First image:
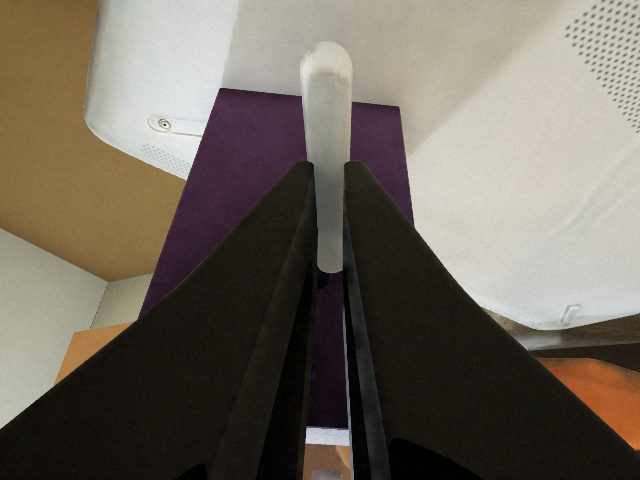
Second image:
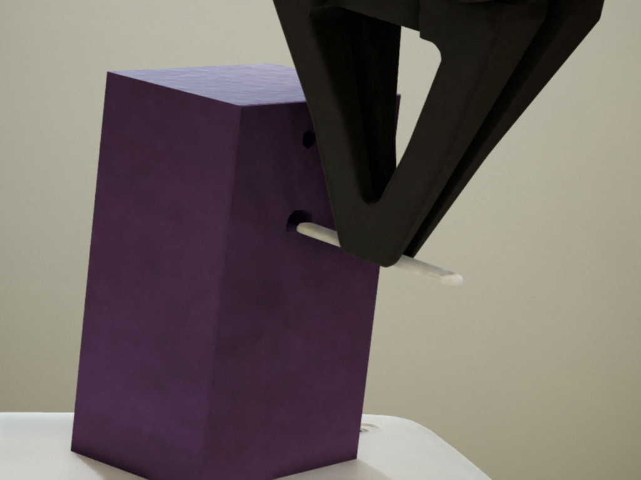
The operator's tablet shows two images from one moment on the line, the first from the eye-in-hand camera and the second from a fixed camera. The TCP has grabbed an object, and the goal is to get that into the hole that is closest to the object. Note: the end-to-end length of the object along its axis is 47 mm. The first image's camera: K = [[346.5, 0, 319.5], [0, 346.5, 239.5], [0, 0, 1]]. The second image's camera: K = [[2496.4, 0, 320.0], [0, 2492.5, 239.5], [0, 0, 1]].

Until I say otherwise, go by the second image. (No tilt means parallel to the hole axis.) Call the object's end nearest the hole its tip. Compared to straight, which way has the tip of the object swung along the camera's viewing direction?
Toward the camera

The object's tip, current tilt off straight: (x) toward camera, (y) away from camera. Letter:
x

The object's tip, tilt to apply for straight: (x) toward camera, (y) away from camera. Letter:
y

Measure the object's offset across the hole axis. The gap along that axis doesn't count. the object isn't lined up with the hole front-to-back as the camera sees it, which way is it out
forward, toward the camera

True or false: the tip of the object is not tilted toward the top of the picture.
False

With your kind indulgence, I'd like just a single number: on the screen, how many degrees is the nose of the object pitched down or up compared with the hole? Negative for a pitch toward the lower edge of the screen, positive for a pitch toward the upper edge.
+3°

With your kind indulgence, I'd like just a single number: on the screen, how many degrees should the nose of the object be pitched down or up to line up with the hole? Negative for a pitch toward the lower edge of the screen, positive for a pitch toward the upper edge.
-3°

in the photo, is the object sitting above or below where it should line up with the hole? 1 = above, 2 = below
2
